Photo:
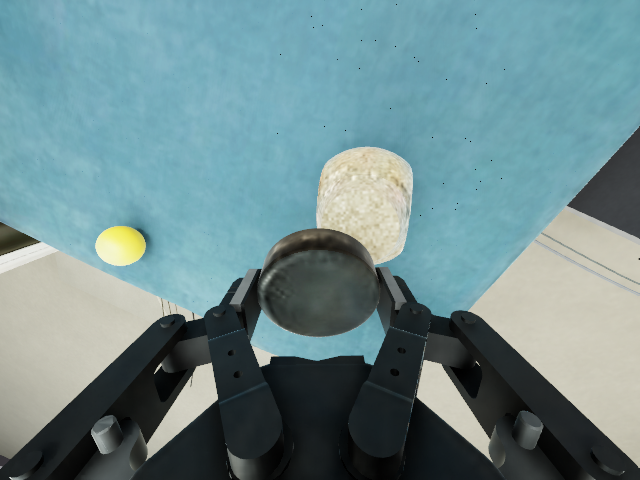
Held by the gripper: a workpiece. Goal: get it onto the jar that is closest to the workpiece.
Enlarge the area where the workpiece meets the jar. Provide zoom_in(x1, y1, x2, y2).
zoom_in(240, 130, 480, 370)
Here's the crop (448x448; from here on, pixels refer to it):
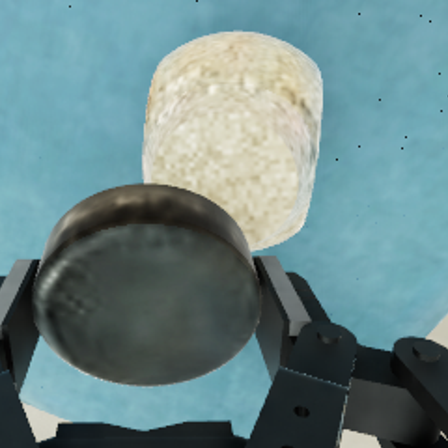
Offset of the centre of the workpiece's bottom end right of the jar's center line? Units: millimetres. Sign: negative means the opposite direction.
-15.4
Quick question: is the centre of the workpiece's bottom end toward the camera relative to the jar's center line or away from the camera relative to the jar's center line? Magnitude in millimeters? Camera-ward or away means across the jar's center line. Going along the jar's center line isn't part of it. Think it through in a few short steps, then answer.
Leading end at [146, 271], jar at [222, 185]
Gap along the axis ≈ 41.1 mm
Pushed straight on, it lands at [169, 216]
Its miss has a component of 45.8 px away from the camera
Scale that way ≈ 2.38 px/mm
Offset = 45.8 / 2.38 = 19.2 mm
Answer: Away, 19.2 mm
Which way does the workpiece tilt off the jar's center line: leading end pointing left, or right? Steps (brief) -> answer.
Leading end at [146, 271]
10 mm back along its center line: [146, 294]
If it were straight, that would be at [139, 289]
The difference has a component of 8.1 px right
At about 3.35 px/mm, that's 8.1 / 3.35 = 2.4 mm
Its tail end leans asin(2.4 / 10) = 14° that way, so its leading end points left
Answer: Left
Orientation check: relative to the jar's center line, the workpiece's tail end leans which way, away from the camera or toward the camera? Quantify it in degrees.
Away, 6°
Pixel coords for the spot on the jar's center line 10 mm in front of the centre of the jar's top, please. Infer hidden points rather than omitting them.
[220, 195]
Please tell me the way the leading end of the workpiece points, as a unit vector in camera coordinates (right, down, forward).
[0.00, -0.55, 0.84]
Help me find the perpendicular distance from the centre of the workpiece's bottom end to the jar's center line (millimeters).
24.7 mm
